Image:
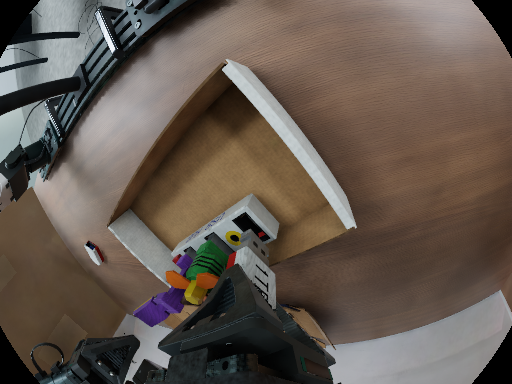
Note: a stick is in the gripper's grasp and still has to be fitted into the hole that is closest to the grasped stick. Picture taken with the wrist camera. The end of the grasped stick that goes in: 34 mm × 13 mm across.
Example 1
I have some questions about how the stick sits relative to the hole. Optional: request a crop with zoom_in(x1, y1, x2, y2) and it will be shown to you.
zoom_in(200, 200, 320, 320)
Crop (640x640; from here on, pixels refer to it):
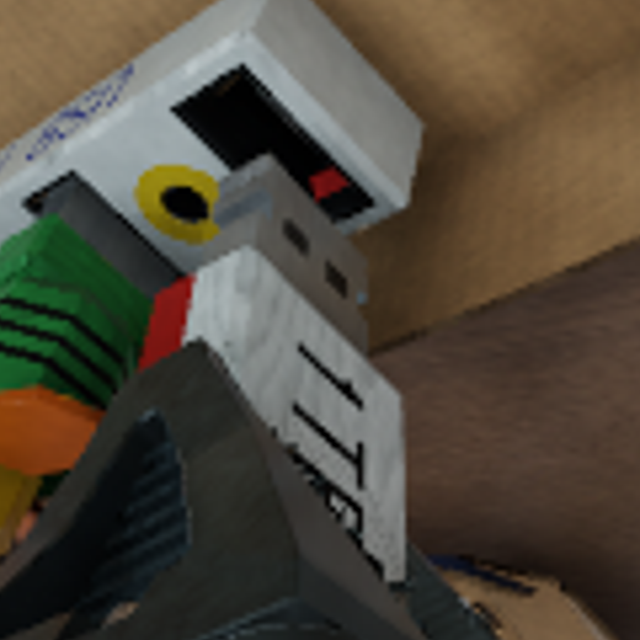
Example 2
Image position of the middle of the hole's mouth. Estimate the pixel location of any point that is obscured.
(273, 157)
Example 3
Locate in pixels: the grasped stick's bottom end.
(294, 217)
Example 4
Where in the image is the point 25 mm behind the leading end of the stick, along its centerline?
(287, 297)
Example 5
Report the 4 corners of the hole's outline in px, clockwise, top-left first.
(181, 111), (241, 73), (364, 201), (302, 232)
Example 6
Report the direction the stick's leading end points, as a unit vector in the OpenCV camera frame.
[0.05, -0.40, 0.92]
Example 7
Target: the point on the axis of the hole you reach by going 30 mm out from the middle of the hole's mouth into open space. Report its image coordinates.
(235, 256)
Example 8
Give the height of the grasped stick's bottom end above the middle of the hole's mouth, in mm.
9.9
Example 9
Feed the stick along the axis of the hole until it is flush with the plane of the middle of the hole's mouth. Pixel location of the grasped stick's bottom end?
(305, 186)
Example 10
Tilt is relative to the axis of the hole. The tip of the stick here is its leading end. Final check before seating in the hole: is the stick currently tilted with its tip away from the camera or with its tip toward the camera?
It is tilted with its tip 8° away from the camera.
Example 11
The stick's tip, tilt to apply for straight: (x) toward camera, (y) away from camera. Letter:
x
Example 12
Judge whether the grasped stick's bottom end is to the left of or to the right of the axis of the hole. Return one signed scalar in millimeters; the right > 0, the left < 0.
8.4
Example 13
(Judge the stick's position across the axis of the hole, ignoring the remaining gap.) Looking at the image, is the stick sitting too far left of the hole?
No
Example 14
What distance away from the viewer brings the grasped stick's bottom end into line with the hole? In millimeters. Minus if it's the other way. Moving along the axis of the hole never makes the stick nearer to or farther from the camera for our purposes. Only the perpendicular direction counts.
-4.8
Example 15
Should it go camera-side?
Yes.
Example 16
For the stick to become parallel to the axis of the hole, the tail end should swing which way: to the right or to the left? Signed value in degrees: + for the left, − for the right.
8
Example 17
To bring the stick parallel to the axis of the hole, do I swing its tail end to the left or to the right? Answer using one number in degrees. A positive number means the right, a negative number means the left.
-8
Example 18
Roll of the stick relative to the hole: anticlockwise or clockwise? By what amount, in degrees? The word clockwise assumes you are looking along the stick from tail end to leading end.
4° clockwise
